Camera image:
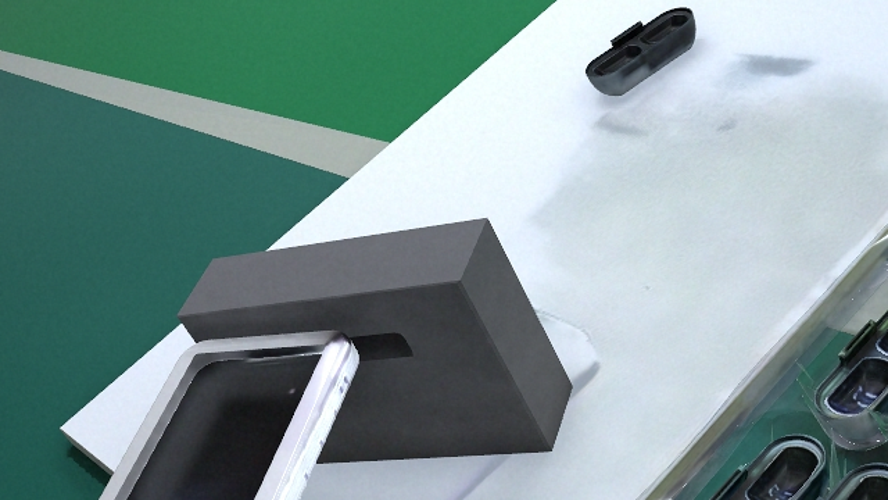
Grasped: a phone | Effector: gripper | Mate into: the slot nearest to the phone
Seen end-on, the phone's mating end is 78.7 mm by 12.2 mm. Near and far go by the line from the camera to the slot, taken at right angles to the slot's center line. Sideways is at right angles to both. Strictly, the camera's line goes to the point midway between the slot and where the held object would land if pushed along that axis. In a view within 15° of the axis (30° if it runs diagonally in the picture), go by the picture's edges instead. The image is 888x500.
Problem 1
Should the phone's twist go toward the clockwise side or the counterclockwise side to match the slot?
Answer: counterclockwise
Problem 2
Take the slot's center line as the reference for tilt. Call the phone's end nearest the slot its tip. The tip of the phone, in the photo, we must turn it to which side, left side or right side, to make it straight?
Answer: right
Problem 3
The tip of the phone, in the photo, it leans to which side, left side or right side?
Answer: left
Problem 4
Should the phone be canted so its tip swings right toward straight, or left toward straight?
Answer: Right
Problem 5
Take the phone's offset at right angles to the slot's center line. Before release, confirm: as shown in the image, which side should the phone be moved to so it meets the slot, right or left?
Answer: Right
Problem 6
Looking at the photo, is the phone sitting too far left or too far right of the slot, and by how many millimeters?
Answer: Too far left, 17.5 mm
